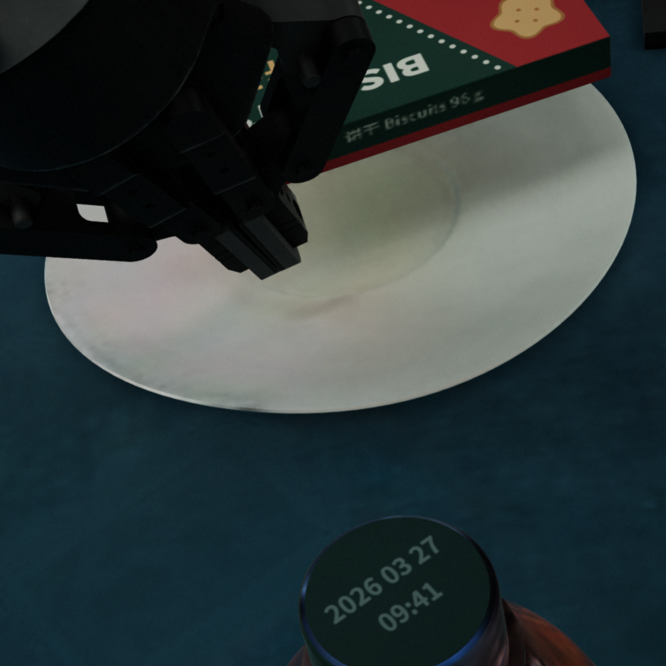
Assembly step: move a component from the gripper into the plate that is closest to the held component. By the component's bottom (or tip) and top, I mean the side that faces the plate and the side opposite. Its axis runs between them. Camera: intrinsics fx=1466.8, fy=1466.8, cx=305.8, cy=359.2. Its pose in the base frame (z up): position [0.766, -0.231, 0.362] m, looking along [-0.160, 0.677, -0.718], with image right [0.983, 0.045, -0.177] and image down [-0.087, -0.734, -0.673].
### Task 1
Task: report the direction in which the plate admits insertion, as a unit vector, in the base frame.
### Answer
[0.00, 0.00, -1.00]
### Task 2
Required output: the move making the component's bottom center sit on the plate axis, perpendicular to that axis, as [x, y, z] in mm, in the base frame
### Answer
[-22.2, -22.5, 0.0]
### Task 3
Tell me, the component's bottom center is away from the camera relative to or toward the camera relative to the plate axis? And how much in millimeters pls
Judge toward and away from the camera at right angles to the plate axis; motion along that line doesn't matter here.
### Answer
19.0 mm away
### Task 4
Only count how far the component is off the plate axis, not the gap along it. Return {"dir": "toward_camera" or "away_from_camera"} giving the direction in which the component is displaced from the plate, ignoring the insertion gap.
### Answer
{"dir": "away_from_camera"}
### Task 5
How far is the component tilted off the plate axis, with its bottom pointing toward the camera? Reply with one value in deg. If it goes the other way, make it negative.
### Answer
-1
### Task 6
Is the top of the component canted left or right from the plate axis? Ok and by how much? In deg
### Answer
0°
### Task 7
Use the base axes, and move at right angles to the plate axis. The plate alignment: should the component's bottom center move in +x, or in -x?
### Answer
-x
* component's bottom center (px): [376, 68]
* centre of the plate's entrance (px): [329, 191]
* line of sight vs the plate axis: 50°
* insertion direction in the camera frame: [0.18, 0.67, 0.72]
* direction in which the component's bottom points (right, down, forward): [0.17, 0.67, 0.73]
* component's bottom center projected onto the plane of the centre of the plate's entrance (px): [390, 146]
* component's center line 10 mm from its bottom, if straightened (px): [372, 45]
